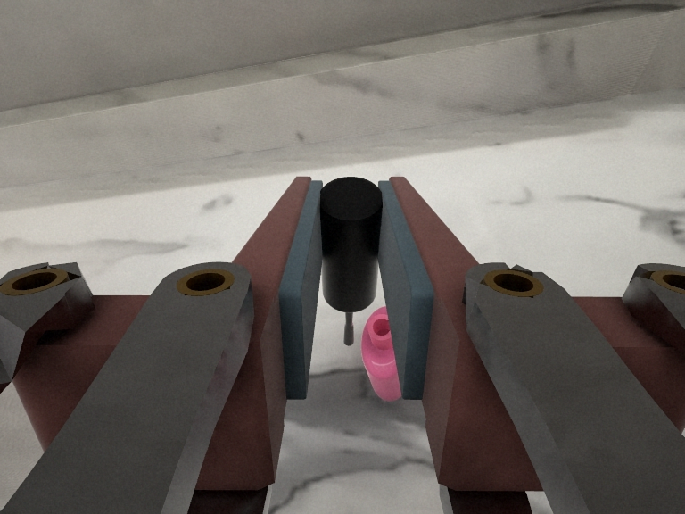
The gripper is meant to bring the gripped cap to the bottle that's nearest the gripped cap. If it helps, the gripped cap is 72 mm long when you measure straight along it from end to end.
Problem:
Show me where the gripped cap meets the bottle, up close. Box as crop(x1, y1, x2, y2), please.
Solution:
crop(280, 270, 410, 400)
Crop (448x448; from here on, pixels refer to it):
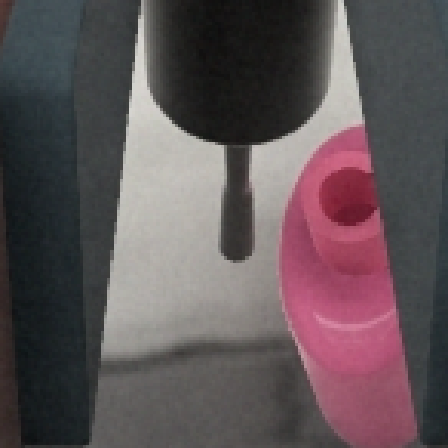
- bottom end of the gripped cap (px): (236, 245)
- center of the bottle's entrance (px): (349, 196)
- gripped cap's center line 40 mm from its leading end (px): (239, 24)
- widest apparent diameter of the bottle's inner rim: 62 px
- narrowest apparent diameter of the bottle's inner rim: 58 px
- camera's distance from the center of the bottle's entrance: 16.3 cm
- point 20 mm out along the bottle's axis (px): (329, 119)
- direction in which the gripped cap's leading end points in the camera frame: [0.01, 0.63, 0.77]
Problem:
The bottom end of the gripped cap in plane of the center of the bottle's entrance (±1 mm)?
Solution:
no
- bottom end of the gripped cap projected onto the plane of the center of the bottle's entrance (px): (248, 271)
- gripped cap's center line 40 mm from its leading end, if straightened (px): (156, 71)
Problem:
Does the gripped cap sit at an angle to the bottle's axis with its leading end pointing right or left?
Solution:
left
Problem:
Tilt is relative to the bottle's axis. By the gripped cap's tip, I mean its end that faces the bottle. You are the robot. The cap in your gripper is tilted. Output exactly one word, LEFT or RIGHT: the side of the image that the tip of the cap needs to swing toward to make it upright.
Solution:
RIGHT
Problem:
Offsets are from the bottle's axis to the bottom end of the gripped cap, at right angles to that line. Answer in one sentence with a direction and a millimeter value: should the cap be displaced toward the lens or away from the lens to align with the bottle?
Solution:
It should be displaced 4.4 mm away from the lens.
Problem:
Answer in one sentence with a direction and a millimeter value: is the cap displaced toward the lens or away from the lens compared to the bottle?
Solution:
It is displaced 4.4 mm toward the lens.
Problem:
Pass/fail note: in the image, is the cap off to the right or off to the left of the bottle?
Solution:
Off to the left
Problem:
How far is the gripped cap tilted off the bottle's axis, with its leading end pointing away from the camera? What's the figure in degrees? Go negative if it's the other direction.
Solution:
-3
